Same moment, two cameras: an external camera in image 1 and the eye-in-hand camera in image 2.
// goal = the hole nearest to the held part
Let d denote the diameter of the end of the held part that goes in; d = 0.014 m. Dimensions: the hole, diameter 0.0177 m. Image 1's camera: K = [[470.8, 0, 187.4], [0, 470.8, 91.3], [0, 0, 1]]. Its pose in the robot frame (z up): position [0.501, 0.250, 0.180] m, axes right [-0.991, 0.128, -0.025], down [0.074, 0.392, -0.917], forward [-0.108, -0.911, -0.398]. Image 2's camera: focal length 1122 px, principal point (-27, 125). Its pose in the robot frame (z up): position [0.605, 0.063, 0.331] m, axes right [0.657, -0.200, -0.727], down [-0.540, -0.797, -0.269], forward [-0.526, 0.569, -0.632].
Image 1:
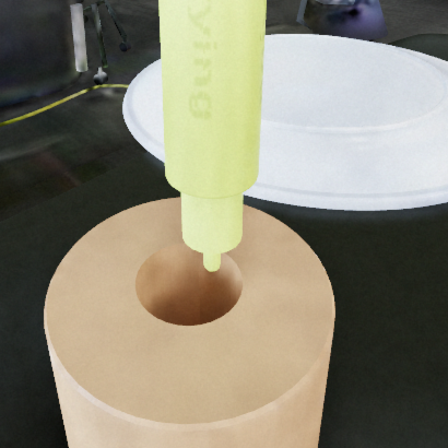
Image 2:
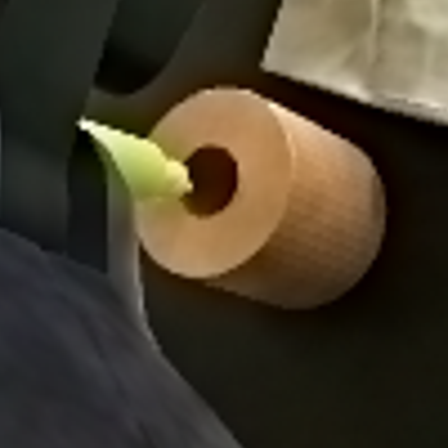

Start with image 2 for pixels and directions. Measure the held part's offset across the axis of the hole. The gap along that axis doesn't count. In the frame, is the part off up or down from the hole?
down
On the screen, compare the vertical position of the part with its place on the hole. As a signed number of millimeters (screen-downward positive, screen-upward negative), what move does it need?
-3.0 mm
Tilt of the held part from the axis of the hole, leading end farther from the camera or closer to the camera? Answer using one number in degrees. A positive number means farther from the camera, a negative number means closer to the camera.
+1
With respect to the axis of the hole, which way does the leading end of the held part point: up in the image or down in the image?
up
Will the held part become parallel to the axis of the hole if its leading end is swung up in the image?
no
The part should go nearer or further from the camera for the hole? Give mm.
Nearer, 2.5 mm.
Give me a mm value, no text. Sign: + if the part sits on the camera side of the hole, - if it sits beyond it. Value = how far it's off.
-2.5
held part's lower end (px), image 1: (212, 269)
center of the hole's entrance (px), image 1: (188, 280)
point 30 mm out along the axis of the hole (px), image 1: (183, 116)
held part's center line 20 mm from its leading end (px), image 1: (211, 162)
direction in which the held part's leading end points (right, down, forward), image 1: [0.02, 0.93, 0.37]
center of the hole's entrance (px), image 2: (206, 181)
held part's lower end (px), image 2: (190, 188)
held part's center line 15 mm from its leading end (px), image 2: (150, 175)
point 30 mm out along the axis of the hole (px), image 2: (125, 148)
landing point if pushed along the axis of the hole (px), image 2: (194, 190)
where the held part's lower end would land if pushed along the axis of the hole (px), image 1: (212, 276)
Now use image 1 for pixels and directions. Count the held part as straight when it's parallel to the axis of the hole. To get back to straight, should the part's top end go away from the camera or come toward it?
Toward
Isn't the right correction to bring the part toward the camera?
Yes
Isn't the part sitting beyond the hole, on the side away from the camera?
Yes
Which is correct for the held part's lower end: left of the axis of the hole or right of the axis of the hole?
right
